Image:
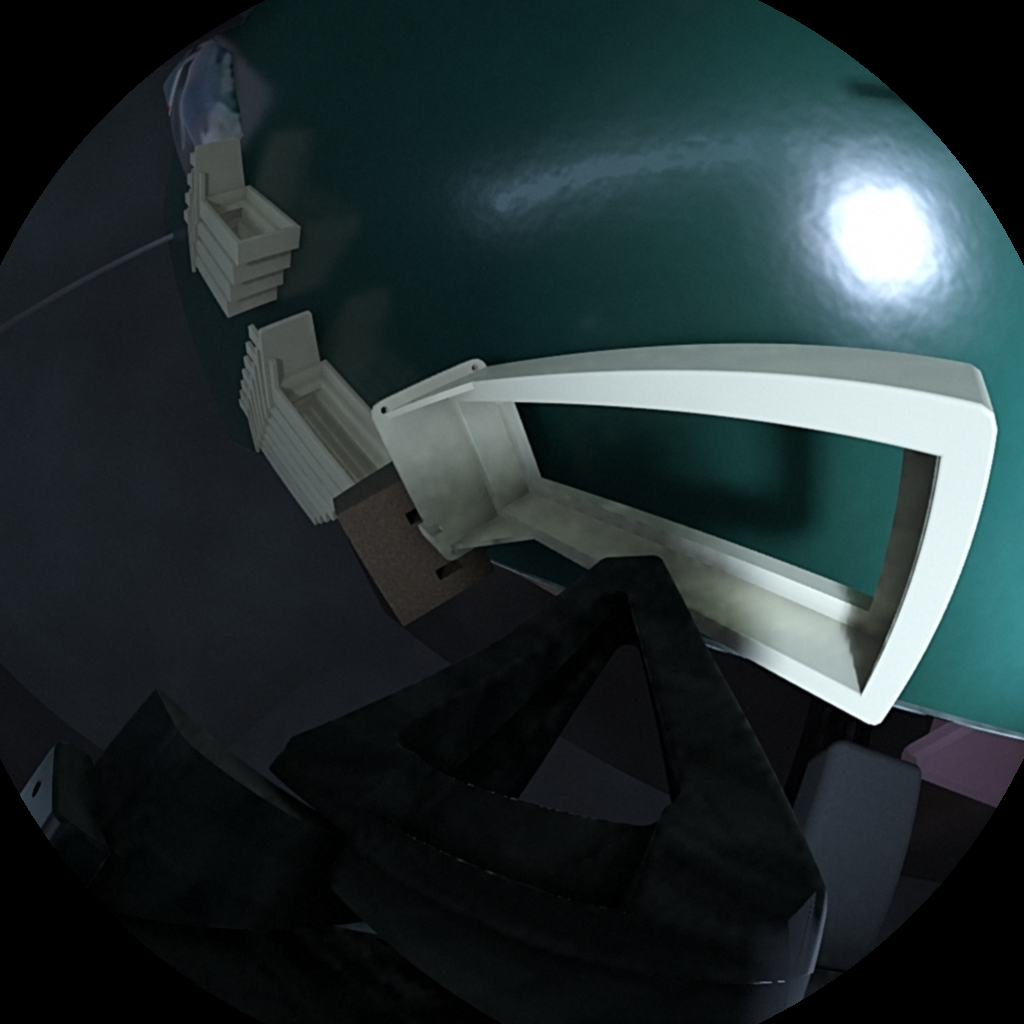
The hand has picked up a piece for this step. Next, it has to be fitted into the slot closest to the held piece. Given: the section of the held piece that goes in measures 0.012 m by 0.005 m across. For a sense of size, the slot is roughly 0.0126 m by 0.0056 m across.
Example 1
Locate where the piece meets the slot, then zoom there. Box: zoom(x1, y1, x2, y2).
zoom(400, 490, 500, 590)
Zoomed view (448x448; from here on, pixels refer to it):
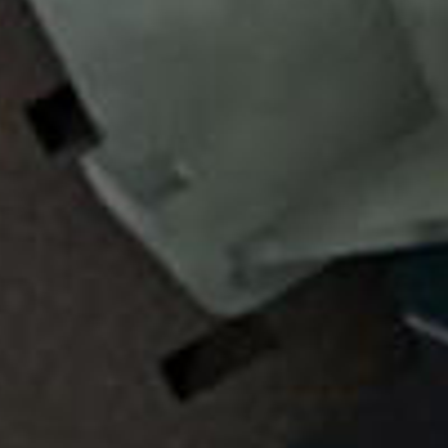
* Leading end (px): (146, 144)
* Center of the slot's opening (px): (94, 100)
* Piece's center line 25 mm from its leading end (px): (248, 233)
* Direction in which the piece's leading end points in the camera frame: [-0.49, -0.25, 0.83]
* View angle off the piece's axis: 25°
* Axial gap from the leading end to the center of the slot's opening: 6 mm
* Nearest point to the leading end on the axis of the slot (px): (111, 115)
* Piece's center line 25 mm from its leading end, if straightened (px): (241, 231)
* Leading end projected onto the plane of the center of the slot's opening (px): (129, 128)
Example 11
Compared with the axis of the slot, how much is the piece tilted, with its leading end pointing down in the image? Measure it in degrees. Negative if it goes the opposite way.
-1
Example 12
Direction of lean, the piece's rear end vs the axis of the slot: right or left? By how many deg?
1° right
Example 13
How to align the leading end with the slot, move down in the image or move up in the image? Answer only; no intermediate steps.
Up
